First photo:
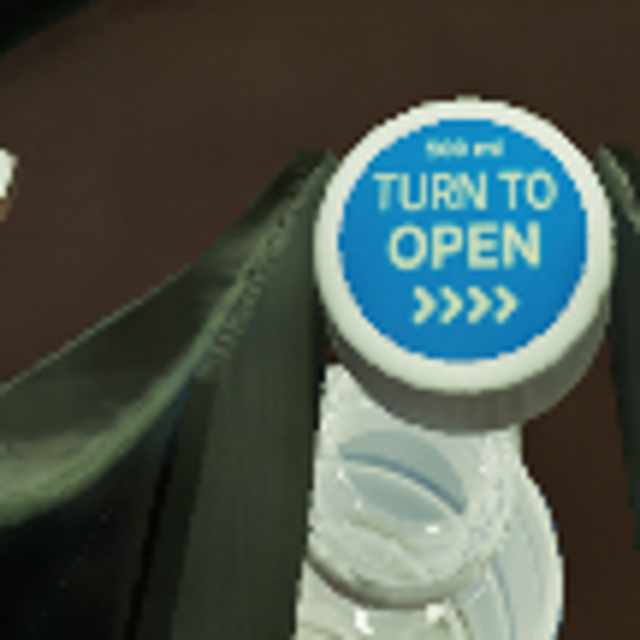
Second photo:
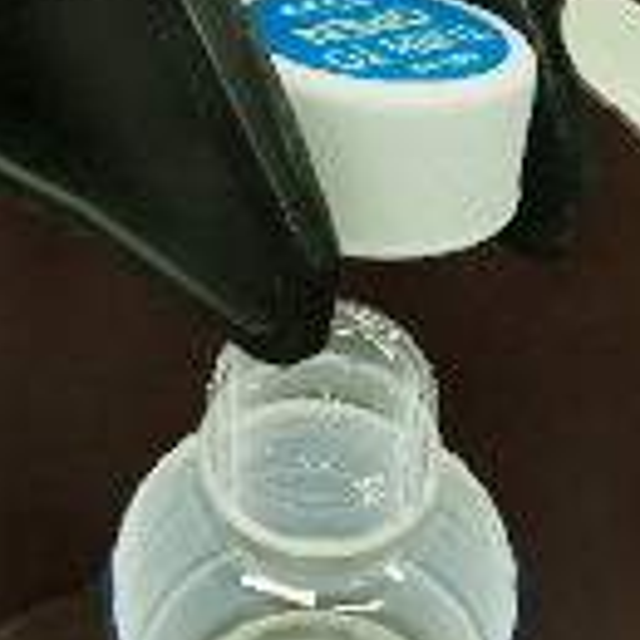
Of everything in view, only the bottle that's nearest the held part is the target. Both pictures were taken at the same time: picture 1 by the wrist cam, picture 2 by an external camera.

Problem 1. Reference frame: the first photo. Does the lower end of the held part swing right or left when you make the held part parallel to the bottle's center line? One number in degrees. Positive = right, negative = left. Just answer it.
-8
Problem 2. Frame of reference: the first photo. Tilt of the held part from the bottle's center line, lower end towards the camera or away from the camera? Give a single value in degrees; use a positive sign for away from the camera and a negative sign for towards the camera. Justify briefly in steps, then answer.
If it were straight, the held part would be seen about 32° from end-on
It's seen about 18° from end-on
Its rear end leans 32 - 18 = 14° towards the camera, so its lower end points away from the camera
Answer: 14
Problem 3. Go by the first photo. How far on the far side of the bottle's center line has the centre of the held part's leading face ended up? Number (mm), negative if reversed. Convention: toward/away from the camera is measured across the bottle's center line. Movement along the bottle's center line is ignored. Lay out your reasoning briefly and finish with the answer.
The first photo: lower end at (467, 283), bottle at (422, 428)
The second photo: lower end at (356, 175), bottle at (323, 377)
Let g be the gap along the axis, d the offset away from the first photo's camera, and s the offset to the right in the first photo
s ≈ -1.1 mm
In the first photo it looks 15.1 mm out along the axis: 0.43 g + 0.9 d + 0.01 s = 15.1
In the second photo it looks 19.3 mm out along the axis: 0.6 g - 0.72 d - 0.33 s = 19.3
Solving: g = 32.9 mm, d = 1.1 mm
Answer: 1.1
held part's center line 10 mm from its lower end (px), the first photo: (465, 251)
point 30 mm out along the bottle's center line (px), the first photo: (468, 309)
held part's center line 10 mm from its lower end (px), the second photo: (368, 78)
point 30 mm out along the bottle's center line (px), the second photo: (339, 190)
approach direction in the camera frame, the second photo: [-0.18, 0.71, 0.68]
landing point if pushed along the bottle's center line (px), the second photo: (335, 382)
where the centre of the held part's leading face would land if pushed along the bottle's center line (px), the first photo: (417, 416)
